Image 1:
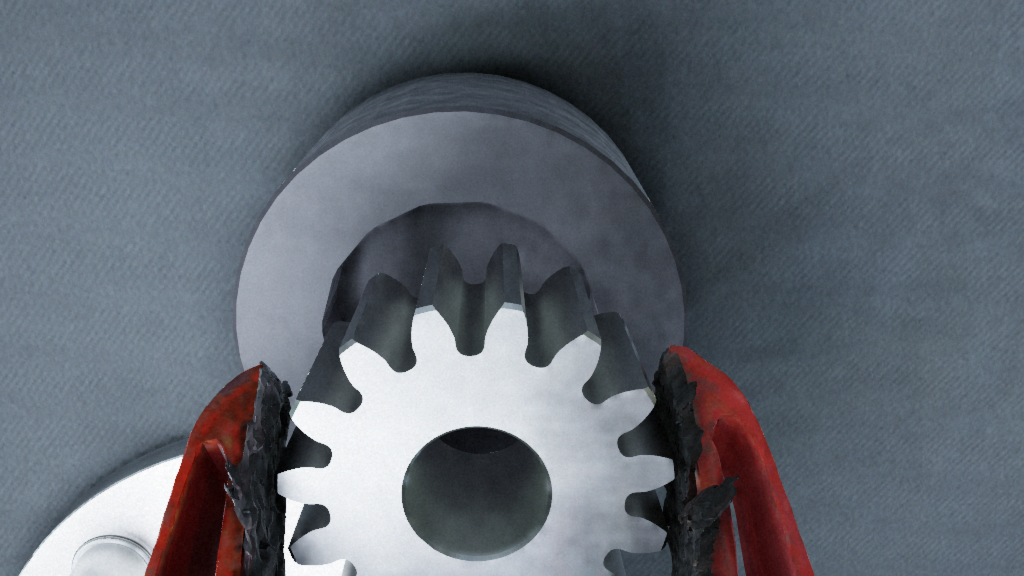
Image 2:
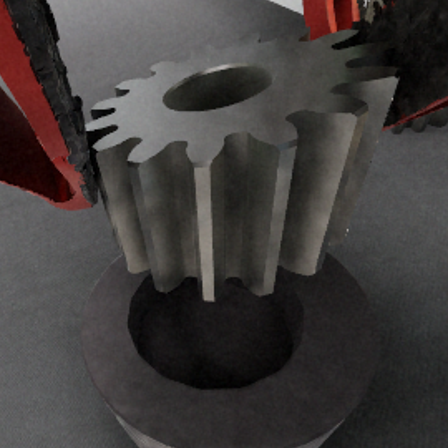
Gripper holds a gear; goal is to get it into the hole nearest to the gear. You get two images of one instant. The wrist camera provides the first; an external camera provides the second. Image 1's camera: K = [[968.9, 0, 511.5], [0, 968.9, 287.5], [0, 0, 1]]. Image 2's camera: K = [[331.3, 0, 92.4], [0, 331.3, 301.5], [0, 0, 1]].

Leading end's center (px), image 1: (479, 399)
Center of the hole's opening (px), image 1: (461, 335)
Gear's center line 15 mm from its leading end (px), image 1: (478, 451)
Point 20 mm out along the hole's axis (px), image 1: (456, 391)
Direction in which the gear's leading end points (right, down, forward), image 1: [-0.02, -0.29, 0.96]
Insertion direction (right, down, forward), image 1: [-0.02, -0.34, 0.94]
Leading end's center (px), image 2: (218, 221)
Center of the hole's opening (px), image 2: (208, 311)
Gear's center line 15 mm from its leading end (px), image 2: (217, 151)
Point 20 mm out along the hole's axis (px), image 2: (206, 259)
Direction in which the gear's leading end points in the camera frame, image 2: [0.29, 0.63, 0.72]
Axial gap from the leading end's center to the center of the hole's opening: 27 mm
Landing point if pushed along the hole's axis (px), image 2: (218, 300)
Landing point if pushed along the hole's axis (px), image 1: (482, 320)

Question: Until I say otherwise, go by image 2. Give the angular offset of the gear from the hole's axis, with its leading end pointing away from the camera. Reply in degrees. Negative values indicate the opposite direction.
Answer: -3

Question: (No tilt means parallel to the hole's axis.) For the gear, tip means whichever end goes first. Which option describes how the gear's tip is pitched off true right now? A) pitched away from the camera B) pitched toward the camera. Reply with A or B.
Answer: B

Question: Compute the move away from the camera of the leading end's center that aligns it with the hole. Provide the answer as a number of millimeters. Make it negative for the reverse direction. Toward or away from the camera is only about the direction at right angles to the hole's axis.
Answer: -3

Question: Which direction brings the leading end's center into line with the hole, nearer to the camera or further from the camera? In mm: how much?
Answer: Nearer, 3 mm

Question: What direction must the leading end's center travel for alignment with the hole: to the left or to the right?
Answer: Left

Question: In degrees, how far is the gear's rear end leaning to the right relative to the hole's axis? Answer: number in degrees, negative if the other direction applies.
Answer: -1
